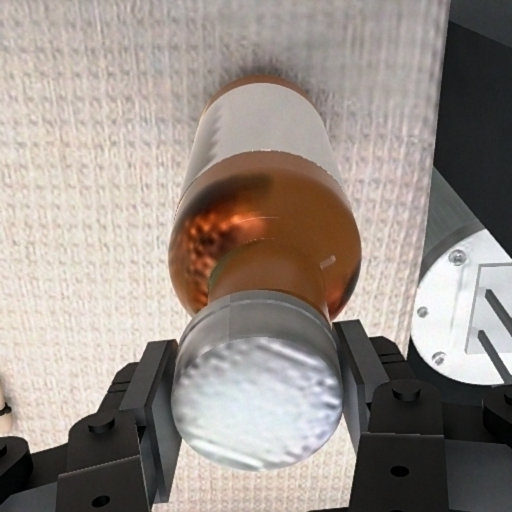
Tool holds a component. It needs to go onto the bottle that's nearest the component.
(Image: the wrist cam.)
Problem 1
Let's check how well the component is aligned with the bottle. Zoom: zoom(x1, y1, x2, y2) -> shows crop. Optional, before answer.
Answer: zoom(100, 232, 380, 512)
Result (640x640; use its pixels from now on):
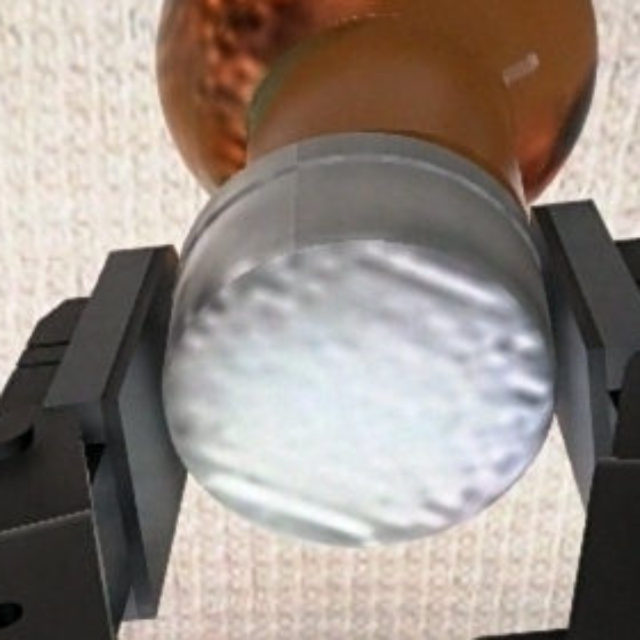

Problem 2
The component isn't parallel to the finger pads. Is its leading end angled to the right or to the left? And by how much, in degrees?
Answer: 0°

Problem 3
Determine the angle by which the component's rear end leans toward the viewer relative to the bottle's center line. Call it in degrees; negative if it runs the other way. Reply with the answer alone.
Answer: 3

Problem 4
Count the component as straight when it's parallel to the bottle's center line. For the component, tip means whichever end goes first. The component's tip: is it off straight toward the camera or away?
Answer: Away, by 3°.

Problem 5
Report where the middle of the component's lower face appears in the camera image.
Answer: [359, 291]

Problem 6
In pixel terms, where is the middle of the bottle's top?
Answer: [384, 255]

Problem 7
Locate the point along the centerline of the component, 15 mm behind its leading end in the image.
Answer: [364, 378]

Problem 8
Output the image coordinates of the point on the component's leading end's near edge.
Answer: [347, 131]

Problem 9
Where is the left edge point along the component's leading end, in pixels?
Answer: [176, 304]

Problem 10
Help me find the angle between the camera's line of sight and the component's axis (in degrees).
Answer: 35°

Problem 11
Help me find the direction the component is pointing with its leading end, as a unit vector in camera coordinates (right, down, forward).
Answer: [-0.03, -0.43, 0.90]

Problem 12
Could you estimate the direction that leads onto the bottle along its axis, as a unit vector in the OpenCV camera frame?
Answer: [-0.03, -0.48, 0.88]

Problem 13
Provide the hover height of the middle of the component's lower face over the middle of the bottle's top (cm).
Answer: 0.61 cm
